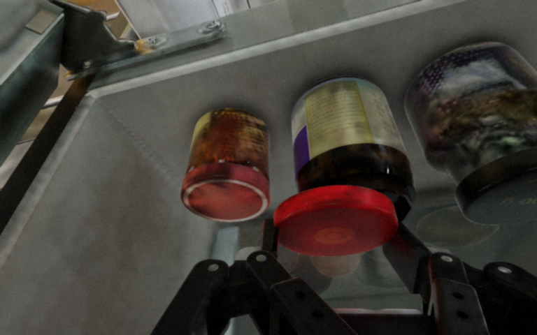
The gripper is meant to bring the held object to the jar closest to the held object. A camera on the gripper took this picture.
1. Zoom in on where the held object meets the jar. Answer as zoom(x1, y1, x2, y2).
zoom(180, 25, 490, 335)
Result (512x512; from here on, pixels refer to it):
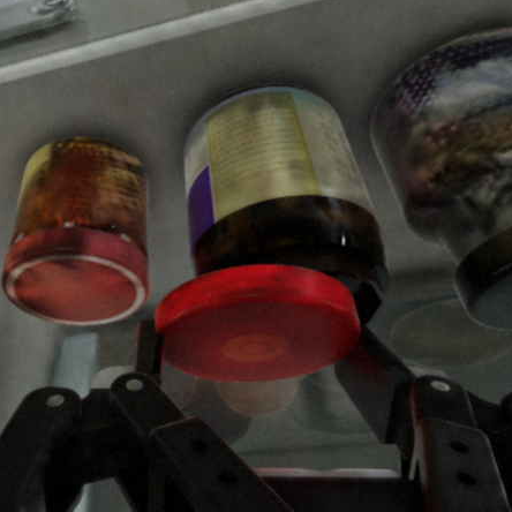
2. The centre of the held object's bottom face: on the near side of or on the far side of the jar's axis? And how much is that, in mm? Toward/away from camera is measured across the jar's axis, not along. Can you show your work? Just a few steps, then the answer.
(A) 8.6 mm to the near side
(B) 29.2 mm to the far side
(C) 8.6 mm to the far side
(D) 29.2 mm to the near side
Leading end at (251, 317), jar at (295, 315)
Gap along the axis ≈ 2.6 mm
Pushed straight on, it lands at (250, 310)
Its miss has a component of 11.8 px to the near side
Scale that way ≈ 1.37 px/mm
Offset = 11.8 / 1.37 = 8.6 mm
So: A
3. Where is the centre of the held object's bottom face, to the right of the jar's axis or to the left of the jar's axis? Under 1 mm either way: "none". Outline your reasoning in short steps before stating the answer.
Leading end at (251, 317), jar at (295, 315)
Gap along the axis ≈ 2.6 mm
Pushed straight on, it lands at (250, 310)
Its miss has a component of 43.8 px left
Scale that way ≈ 3.04 px/mm
Offset = 43.8 / 3.04 = 14.4 mm
So: Left
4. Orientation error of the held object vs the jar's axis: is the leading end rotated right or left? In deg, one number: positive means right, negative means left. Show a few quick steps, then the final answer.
Leading end at (251, 317)
10 mm back along its center line: (254, 345)
If it were straight, that would be at (255, 345)
The difference has a component of 0.8 px left
At about 3.19 px/mm, that's 0.8 / 3.19 = 0.3 mm
Its tail end leans asin(0.3 / 10) = 2° that way, so its leading end points right
So: 2
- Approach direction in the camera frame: [0.00, -0.79, 0.61]
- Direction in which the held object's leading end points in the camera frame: [0.02, -0.80, 0.60]
